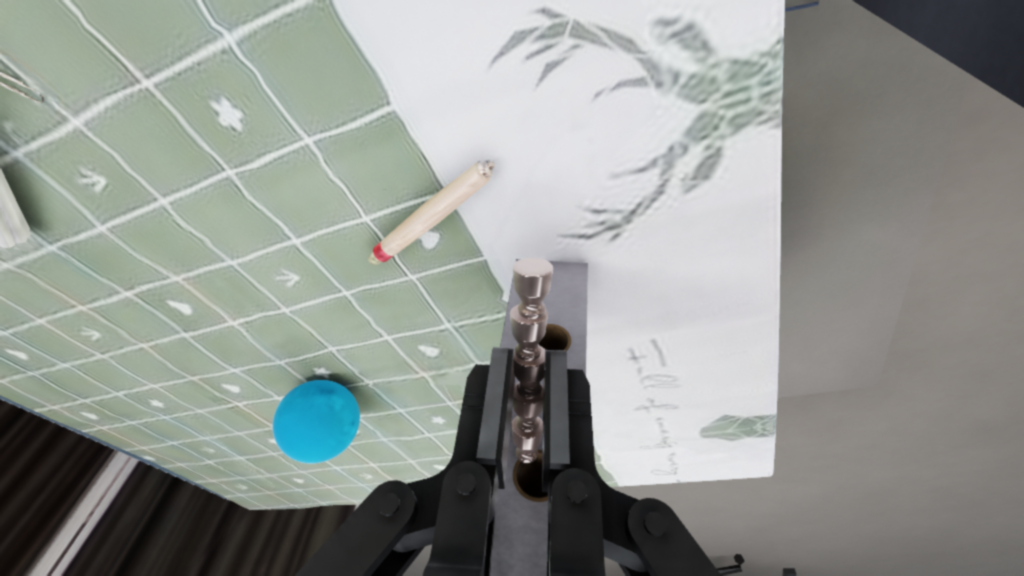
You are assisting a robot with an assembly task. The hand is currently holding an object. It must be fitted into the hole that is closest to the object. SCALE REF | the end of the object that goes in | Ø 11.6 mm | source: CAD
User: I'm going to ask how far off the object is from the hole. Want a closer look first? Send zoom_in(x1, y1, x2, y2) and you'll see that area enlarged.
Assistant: zoom_in(430, 340, 620, 530)
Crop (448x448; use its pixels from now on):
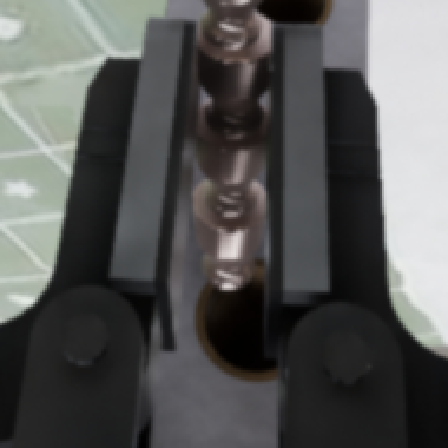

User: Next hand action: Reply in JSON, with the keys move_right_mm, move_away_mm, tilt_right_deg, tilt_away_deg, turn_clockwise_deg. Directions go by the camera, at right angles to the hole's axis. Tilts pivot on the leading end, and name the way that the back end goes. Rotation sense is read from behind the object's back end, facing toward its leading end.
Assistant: {"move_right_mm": 4.2, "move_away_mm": -4.1, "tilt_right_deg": -2, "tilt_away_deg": -16, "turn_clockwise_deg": 0}

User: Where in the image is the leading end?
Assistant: [228, 271]

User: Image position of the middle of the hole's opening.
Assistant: [255, 317]

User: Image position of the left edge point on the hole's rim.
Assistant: [203, 318]

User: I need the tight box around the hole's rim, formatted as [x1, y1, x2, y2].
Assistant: [203, 266, 308, 372]

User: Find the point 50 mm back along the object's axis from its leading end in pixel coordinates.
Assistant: [234, 19]

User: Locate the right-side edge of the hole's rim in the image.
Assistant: [308, 317]

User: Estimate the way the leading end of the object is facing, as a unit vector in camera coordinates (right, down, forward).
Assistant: [0.00, 0.87, 0.50]

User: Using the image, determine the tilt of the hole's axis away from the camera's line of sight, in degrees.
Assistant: 21°

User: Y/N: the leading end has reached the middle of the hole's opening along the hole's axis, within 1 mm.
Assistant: no

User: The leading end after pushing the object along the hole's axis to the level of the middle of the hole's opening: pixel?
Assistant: [229, 293]

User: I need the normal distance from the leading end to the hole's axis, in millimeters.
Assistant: 5.9 mm
